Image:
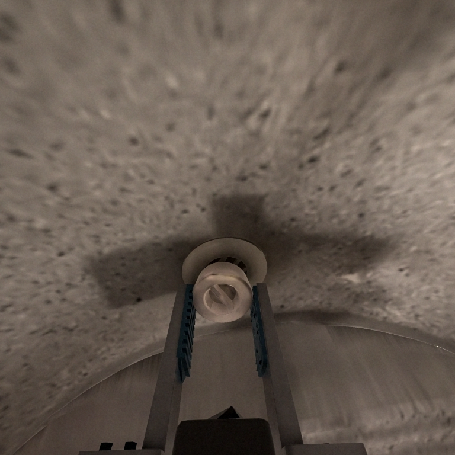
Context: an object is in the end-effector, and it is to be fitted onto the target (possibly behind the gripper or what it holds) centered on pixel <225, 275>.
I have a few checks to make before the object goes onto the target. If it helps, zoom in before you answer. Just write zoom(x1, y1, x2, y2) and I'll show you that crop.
zoom(140, 180, 300, 340)
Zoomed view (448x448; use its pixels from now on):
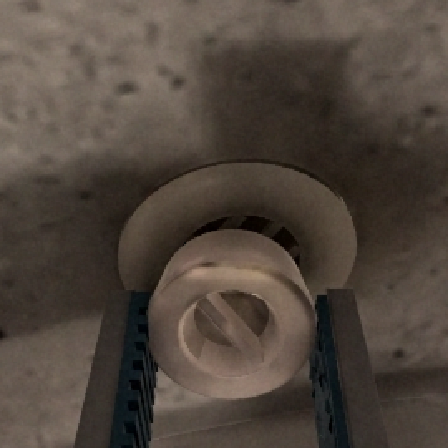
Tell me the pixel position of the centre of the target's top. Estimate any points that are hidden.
(239, 266)
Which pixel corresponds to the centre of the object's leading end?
(231, 287)
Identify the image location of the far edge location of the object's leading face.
(237, 344)
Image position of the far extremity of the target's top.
(247, 340)
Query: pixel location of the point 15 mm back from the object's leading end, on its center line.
(231, 330)
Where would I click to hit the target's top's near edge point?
(230, 175)
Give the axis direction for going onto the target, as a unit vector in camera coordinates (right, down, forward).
[-0.09, -0.53, 0.84]
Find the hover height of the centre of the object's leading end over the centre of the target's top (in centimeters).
0.71 cm
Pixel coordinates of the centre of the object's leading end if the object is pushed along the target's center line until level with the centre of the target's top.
(229, 265)
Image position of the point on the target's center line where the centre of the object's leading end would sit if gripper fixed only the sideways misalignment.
(242, 288)
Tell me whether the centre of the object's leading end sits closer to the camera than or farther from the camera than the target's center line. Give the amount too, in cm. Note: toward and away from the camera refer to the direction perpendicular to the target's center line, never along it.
Closer, 0.06 cm
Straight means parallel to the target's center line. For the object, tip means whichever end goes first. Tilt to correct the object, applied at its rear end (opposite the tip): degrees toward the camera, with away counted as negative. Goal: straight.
-11°
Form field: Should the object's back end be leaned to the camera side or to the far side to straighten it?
The back end should be leaned 11° to the far side.
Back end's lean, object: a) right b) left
b
